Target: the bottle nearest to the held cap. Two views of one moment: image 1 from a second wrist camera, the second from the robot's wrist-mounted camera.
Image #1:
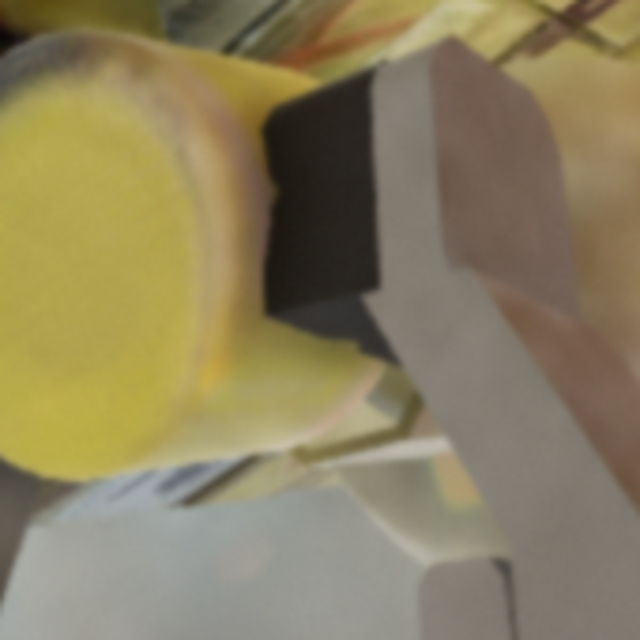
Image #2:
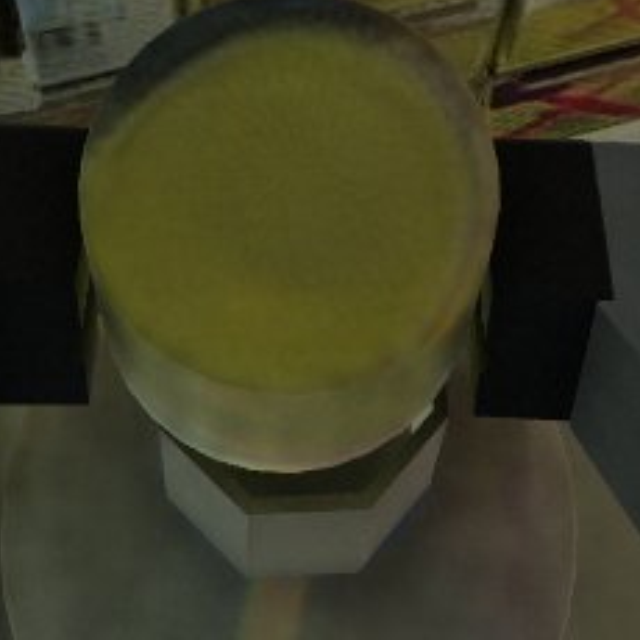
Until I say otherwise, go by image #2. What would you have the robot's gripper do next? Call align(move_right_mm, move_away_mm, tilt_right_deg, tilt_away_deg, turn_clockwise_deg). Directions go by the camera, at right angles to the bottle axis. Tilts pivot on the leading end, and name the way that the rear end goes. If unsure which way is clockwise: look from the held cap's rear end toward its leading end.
align(1.9, -4.8, 0, 3, 0)
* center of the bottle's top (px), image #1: [323, 312]
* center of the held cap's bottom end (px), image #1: [253, 258]
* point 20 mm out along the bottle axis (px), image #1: [181, 300]
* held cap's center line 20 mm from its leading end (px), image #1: [95, 254]
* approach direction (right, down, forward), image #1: [0.62, 0.10, 0.78]
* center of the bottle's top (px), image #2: [301, 361]
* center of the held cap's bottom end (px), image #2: [286, 278]
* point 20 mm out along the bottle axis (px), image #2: [308, 274]
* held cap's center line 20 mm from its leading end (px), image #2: [288, 193]
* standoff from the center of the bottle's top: 7.2 mm
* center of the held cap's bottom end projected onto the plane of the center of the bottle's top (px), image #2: [285, 309]
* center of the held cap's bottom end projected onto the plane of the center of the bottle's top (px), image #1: [300, 264]
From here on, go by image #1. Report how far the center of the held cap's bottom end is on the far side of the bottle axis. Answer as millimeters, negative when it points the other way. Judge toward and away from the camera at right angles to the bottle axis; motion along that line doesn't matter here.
3.2
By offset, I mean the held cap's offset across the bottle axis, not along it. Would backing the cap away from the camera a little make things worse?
Yes
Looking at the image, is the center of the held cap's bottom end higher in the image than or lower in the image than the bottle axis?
higher
